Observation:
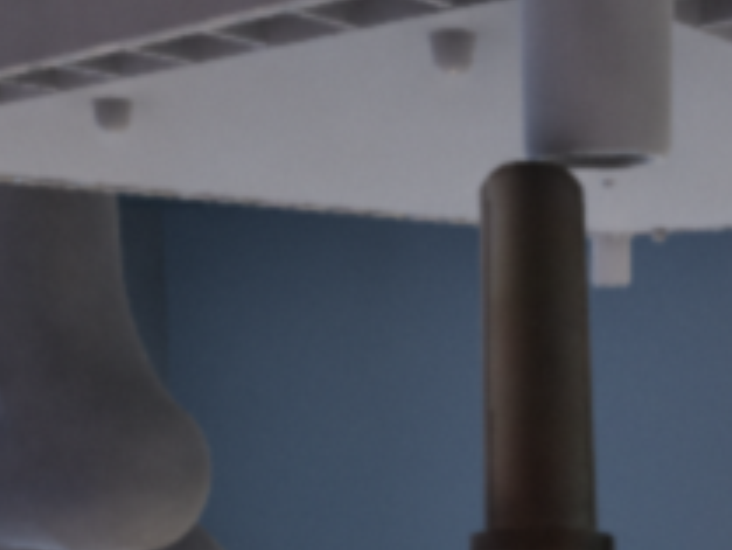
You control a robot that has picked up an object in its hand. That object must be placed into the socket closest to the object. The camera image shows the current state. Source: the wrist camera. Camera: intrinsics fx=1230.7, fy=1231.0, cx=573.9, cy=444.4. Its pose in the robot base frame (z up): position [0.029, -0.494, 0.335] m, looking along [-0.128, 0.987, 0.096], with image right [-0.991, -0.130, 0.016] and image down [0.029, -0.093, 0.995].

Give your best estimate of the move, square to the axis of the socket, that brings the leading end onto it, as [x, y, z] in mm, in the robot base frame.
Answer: [-9.6, 4.1, 0.0]
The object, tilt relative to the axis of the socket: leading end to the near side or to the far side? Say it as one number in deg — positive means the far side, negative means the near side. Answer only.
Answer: 13
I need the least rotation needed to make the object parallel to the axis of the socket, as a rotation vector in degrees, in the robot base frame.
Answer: [-12, -3, 0]
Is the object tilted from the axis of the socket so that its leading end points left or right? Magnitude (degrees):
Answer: Right, 1 deg
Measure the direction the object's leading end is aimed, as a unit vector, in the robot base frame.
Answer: [-0.05, 0.22, -0.98]
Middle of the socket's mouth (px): (597, 161)
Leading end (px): (531, 173)
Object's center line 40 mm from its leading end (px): (529, 474)
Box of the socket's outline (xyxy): [542, 153, 653, 168]
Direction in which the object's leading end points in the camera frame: [0.00, -0.99, 0.13]
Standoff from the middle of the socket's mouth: 2.1 mm
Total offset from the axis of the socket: 10.4 mm
